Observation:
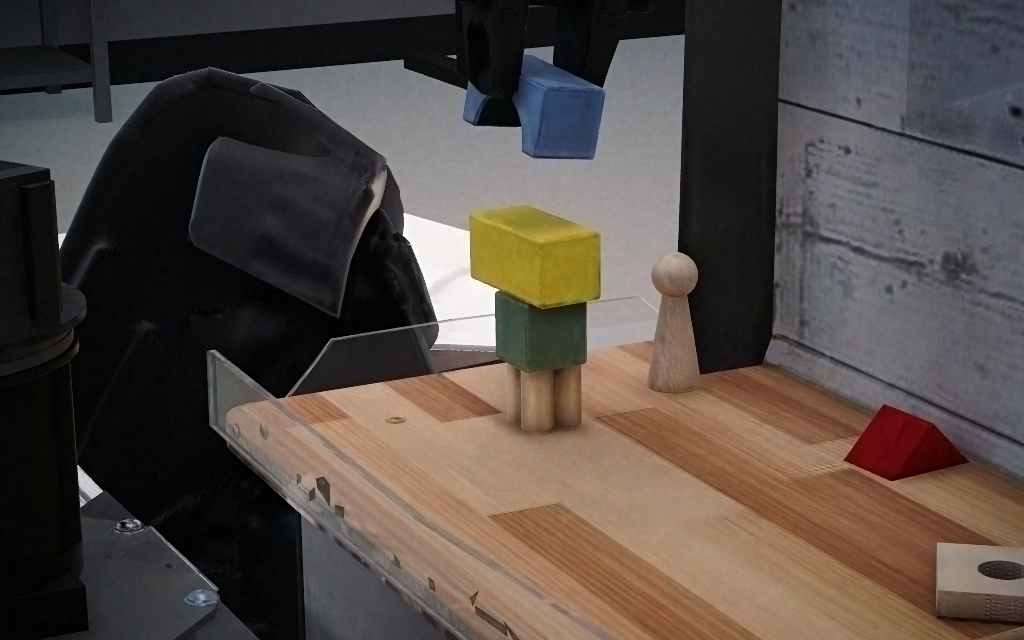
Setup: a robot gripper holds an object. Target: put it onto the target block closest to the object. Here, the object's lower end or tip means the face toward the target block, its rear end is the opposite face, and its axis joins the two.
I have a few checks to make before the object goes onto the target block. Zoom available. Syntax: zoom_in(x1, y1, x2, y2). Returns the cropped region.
zoom_in(390, 0, 690, 300)
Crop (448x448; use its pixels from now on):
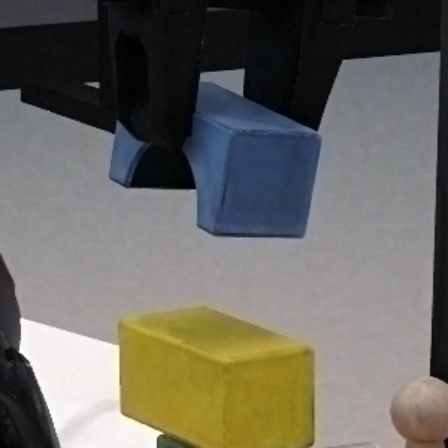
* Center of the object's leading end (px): (204, 209)
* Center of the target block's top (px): (214, 330)
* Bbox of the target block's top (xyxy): [115, 304, 317, 359]
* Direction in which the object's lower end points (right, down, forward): [-0.16, 0.94, 0.30]
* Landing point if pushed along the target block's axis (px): (205, 325)

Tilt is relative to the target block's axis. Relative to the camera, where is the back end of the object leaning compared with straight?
Toward the camera

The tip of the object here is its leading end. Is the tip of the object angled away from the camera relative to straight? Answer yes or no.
yes

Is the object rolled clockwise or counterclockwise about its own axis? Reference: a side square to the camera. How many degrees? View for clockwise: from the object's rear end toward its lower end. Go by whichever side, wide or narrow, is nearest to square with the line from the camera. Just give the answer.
Counterclockwise, 33°

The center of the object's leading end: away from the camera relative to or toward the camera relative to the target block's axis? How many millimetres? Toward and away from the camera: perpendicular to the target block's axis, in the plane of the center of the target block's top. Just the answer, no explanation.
Away, 7 mm

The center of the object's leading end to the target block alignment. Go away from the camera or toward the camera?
Toward

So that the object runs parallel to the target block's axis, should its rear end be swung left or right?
Left

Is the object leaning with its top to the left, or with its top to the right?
Top to the right
